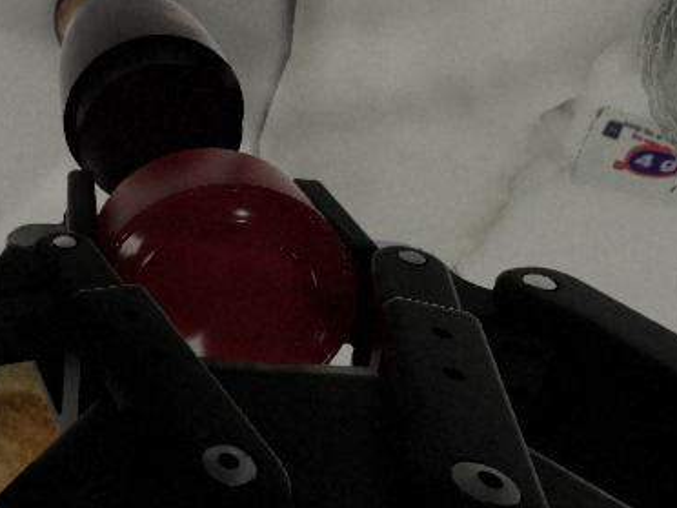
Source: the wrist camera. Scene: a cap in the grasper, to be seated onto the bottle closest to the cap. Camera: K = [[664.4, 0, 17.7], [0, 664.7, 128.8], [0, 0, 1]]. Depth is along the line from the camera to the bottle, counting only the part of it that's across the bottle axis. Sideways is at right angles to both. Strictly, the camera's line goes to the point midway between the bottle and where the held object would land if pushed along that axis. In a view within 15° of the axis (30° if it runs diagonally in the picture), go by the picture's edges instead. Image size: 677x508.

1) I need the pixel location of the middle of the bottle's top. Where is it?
(160,139)
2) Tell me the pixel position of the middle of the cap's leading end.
(202,253)
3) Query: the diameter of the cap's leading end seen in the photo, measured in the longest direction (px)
229
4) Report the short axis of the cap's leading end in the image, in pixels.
200
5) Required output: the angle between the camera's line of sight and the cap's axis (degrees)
29
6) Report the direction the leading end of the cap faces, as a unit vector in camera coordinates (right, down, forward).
[0.08, -0.30, 0.95]
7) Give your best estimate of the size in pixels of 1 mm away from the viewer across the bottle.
3.4
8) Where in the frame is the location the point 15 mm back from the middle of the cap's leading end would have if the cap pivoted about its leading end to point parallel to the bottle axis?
(219,299)
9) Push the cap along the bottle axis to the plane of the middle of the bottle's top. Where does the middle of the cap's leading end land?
(173,176)
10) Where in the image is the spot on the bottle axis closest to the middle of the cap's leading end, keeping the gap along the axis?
(187,210)
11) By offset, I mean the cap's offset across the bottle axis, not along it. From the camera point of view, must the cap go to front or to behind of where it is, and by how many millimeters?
To front, 12 mm
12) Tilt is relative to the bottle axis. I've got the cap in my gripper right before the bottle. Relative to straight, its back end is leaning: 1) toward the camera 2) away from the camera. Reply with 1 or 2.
1
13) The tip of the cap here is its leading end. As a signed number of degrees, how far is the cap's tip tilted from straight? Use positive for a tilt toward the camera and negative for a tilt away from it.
-10°
